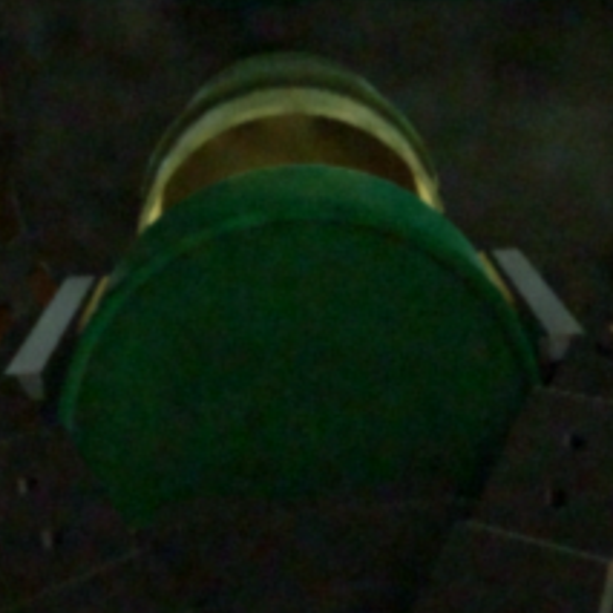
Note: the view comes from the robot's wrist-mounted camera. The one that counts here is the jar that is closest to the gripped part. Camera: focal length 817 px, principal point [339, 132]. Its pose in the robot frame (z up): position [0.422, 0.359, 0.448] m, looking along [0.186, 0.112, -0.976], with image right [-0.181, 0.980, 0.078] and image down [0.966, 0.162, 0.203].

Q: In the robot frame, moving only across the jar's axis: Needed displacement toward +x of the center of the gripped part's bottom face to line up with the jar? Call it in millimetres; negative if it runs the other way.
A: -7.9
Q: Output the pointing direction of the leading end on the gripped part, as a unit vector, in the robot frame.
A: [0.05, 0.02, -1.00]
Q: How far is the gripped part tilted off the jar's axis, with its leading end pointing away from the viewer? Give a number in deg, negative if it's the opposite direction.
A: 3
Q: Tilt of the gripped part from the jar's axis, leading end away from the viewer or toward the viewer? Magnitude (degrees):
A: 3° away
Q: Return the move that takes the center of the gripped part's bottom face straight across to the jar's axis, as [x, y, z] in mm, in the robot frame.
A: [-7.9, -1.7, 0.0]
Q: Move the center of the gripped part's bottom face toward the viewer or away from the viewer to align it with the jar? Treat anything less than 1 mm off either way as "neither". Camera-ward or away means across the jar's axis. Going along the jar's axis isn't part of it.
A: Toward
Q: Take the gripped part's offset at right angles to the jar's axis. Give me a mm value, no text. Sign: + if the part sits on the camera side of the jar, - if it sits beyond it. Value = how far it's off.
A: -8.1
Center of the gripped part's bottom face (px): [301, 371]
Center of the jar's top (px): [294, 259]
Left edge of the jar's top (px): [134, 271]
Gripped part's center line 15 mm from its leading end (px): [303, 417]
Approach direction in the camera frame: [-0.08, -0.20, 0.98]
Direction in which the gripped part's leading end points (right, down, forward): [-0.07, -0.15, 0.99]
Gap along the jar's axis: 29.9 mm
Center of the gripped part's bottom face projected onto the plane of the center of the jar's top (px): [296, 297]
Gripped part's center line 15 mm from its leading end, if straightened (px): [305, 422]
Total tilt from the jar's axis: 3°
